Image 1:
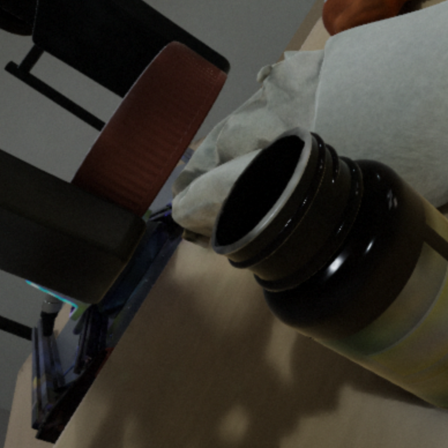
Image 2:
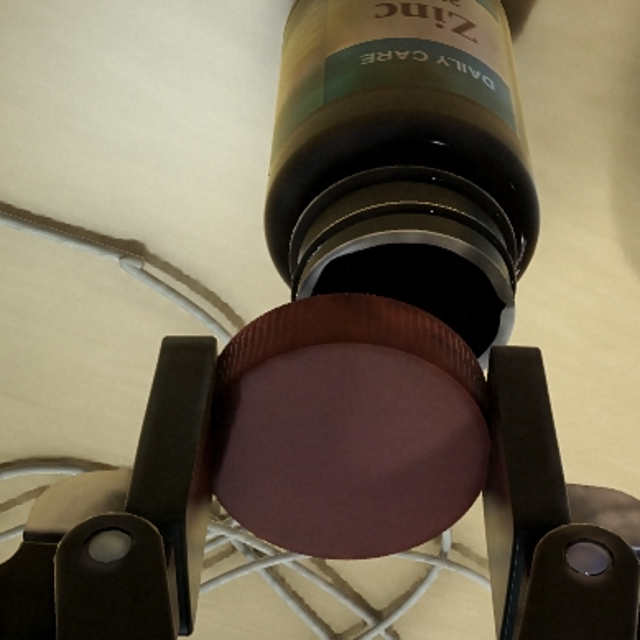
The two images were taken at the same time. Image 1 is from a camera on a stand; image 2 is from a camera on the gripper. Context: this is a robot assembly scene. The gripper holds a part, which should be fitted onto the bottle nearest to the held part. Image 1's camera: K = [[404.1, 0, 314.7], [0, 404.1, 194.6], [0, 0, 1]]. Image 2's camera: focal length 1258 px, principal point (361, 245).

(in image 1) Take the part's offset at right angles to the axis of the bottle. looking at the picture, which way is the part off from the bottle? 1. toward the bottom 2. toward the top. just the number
1

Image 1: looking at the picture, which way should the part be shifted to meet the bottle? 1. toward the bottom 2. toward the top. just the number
2

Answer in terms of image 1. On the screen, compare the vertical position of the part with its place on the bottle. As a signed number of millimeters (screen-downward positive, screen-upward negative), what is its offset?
+6 mm

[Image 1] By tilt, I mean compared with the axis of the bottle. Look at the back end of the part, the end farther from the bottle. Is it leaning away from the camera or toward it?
Away

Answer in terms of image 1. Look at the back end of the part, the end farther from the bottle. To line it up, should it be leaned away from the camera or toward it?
Toward it

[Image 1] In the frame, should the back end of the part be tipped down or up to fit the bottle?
up

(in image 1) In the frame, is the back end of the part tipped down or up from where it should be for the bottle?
down

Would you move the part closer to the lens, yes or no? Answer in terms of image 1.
No

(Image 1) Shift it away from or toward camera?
Away

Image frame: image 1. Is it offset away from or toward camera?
Toward
